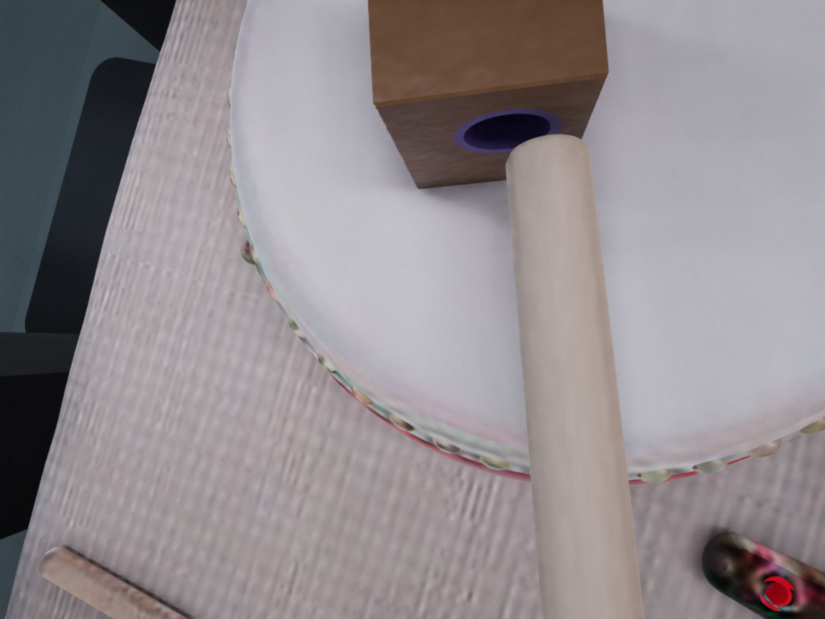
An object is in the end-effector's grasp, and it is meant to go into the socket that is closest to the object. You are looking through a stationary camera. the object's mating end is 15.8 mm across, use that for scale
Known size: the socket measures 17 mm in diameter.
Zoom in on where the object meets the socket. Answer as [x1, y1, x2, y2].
[350, 50, 770, 470]
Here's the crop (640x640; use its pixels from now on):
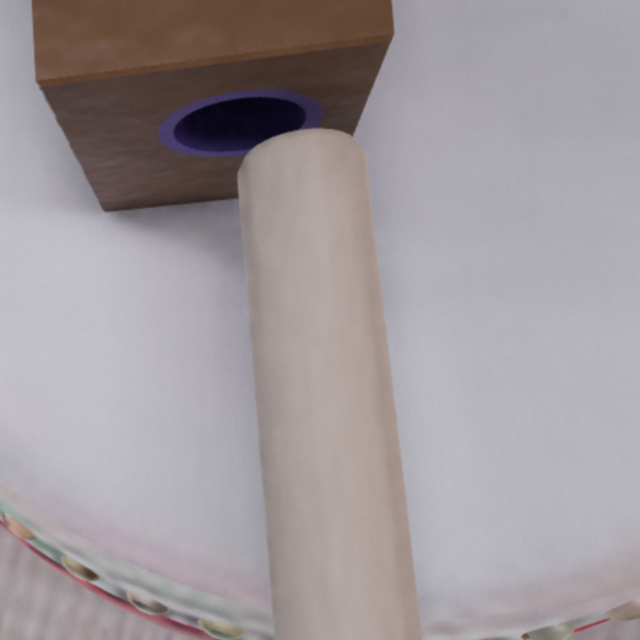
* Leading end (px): [299, 154]
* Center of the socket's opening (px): [238, 126]
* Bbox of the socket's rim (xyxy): [173, 97, 306, 151]
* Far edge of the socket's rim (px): [242, 150]
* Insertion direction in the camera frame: [-0.05, -1.00, 0.07]
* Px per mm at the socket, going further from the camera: 3.0
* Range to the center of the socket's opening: 11.1 cm
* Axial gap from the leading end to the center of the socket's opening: 5.1 mm
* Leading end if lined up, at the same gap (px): [241, 164]
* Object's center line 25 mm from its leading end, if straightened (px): [314, 350]
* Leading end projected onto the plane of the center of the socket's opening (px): [296, 115]
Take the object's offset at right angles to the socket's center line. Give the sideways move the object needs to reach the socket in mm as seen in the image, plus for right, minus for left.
-7.2 mm
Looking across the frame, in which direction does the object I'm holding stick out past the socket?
To the right.
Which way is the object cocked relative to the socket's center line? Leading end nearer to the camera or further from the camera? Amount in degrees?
Further, 7°
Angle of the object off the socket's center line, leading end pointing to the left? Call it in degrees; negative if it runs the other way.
1
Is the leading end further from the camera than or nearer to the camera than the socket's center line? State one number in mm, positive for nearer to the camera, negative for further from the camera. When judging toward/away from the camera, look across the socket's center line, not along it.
0.8
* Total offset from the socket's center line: 7.3 mm
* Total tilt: 8°
